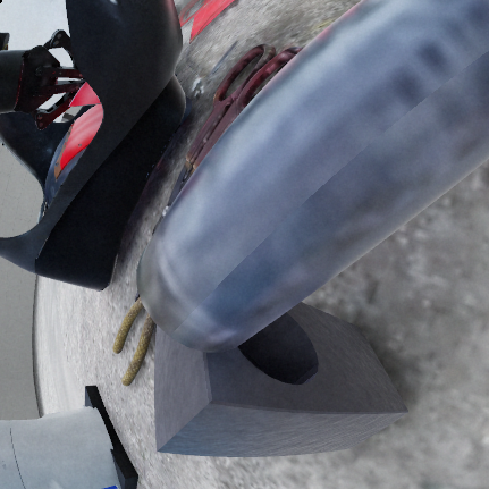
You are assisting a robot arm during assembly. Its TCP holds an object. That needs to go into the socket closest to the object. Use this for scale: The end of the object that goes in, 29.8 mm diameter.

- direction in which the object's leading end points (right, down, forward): [-0.69, 0.56, 0.45]
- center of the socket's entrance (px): (274, 335)
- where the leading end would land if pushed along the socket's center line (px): (192, 301)
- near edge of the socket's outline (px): (257, 369)
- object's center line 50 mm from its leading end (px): (385, 110)

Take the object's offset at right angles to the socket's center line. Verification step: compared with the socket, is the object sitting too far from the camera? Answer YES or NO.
NO

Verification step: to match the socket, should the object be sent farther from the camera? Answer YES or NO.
YES

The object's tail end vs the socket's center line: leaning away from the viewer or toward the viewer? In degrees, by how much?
toward, 10°
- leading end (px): (200, 289)
